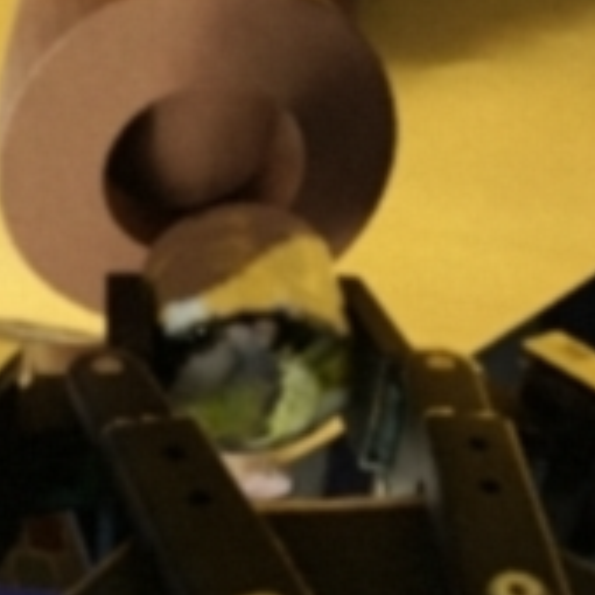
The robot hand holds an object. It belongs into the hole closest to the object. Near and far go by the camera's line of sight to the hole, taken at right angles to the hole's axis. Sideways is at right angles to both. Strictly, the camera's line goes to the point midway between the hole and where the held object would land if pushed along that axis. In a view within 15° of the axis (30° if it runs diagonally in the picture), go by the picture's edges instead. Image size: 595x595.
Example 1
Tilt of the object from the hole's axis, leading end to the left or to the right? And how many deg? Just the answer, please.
Right, 8 deg
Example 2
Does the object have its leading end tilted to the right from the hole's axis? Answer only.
Yes
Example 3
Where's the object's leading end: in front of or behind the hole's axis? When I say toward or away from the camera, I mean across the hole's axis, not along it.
Behind
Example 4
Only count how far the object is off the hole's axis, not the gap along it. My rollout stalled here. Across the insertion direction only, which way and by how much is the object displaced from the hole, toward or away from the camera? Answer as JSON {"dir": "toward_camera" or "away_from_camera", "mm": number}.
{"dir": "away_from_camera", "mm": 12.0}
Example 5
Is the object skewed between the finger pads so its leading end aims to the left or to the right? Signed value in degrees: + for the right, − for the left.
1
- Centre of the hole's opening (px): (205, 175)
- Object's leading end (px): (235, 281)
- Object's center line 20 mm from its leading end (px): (246, 352)
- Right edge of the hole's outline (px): (301, 138)
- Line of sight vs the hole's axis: 36 deg
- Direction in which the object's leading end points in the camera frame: [0.03, -0.61, 0.80]
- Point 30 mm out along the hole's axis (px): (239, 265)
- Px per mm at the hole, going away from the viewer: 3.9
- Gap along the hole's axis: 20.8 mm
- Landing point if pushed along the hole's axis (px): (213, 220)
